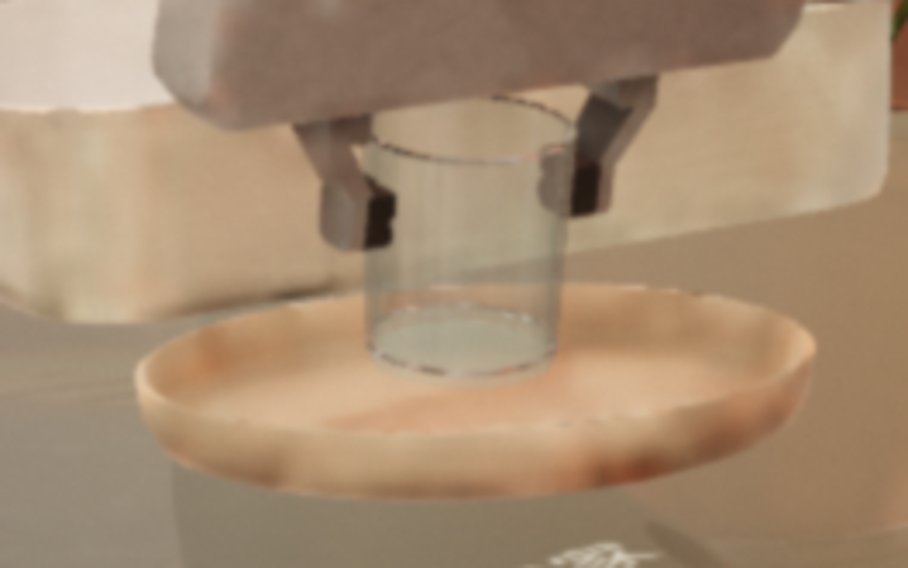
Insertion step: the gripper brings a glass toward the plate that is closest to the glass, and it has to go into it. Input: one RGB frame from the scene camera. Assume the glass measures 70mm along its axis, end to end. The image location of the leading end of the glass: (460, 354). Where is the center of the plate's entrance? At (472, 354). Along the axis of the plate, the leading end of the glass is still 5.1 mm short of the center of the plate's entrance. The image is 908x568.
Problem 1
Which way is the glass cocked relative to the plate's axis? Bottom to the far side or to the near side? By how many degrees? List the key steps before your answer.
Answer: If it were straight, the glass would be seen about 77° from end-on
It's seen about 69° from end-on
Its upper end leans 77 - 69 = 8° to the near side, so its bottom points to the far side
=> far side, 8 deg
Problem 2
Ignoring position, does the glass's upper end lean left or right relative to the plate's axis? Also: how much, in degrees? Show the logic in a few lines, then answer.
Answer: Bottom at (460, 354)
50 mm back along its center line: (466, 193)
If it were straight, that would be at (451, 186)
The difference has a component of 14.7 px right
At about 3.45 px/mm, that's 14.7 / 3.45 = 4.3 mm
Its upper end leans asin(4.3 / 50) = 5° that way, so its bottom points left
=> right, 5 deg
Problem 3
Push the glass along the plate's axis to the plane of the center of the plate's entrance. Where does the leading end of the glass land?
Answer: (461, 371)
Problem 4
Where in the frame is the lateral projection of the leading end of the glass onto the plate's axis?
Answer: (471, 337)
